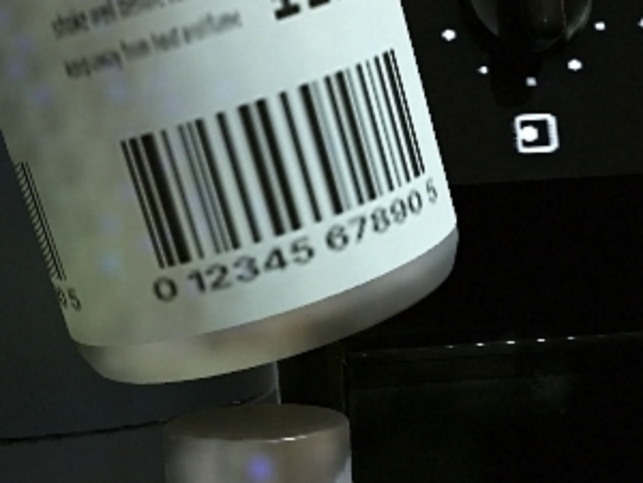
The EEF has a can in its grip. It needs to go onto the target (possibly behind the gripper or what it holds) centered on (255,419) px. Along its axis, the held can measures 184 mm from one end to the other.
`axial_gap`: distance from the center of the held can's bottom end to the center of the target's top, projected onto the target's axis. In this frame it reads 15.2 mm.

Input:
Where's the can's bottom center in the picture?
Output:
[272, 314]
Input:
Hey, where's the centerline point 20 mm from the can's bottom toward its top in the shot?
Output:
[229, 170]
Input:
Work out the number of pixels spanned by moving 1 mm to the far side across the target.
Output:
1.3
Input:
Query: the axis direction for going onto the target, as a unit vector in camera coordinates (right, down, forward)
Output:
[0.06, 0.98, 0.16]
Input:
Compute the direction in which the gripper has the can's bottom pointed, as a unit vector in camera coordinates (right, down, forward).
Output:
[0.29, 0.92, 0.26]
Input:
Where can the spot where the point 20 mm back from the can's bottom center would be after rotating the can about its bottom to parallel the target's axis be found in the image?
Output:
[264, 162]
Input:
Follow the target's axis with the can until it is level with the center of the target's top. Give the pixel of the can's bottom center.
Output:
[277, 425]
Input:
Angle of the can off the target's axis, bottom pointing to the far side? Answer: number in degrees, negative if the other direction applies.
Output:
7
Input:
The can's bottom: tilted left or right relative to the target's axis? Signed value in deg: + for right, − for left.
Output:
13
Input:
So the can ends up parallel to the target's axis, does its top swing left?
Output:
no
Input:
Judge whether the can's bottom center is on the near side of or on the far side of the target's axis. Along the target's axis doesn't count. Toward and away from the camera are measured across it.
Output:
near side
